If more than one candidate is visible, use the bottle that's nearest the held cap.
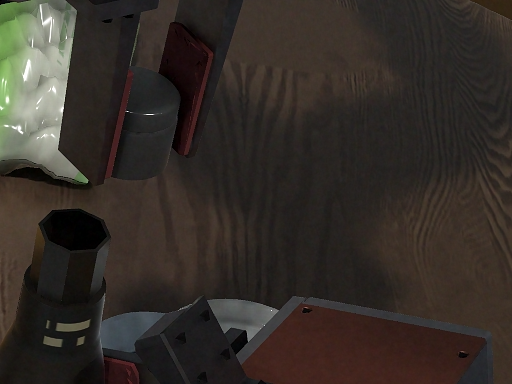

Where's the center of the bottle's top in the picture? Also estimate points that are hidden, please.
[74, 230]
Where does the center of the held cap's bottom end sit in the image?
[123, 153]
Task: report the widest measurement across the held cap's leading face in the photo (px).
91
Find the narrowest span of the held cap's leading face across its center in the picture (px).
51
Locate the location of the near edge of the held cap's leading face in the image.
[118, 178]
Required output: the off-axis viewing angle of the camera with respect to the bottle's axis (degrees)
51.8
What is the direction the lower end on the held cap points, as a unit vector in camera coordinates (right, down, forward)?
[-0.22, 0.79, 0.57]
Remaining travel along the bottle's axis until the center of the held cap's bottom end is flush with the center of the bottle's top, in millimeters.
30 mm
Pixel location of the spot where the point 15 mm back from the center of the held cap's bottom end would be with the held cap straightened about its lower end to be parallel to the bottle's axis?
[130, 117]
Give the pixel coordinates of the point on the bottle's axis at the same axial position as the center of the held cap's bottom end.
[87, 161]
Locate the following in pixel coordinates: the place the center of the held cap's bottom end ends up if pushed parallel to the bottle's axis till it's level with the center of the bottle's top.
[109, 221]
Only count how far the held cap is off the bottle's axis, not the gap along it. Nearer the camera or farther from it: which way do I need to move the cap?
Nearer the camera.
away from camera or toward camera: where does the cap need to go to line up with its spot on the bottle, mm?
toward camera, 9 mm
